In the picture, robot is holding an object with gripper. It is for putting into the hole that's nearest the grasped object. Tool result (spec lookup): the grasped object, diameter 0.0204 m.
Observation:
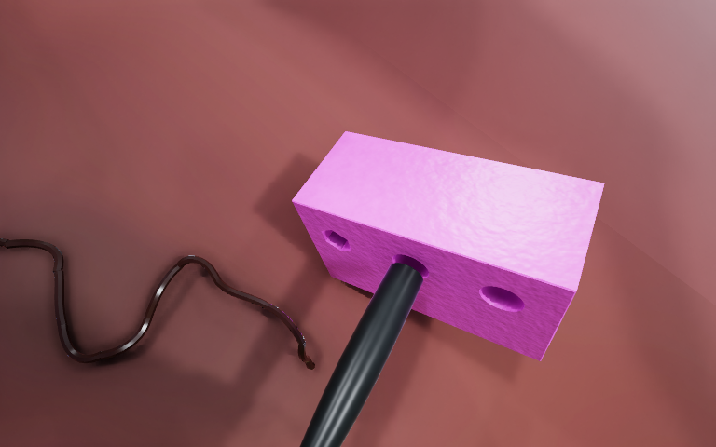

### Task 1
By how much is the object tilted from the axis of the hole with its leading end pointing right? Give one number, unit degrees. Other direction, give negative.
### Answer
-1
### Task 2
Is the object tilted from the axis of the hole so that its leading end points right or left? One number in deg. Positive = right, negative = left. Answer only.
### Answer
-1
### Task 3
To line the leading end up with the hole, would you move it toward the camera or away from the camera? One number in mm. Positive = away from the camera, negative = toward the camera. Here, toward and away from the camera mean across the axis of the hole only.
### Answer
1.9
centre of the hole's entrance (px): (410, 266)
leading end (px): (406, 272)
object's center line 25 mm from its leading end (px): (386, 313)
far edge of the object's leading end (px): (403, 279)
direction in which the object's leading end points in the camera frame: [0.47, -0.76, 0.45]
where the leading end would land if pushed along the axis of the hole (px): (410, 265)
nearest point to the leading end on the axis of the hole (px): (406, 274)
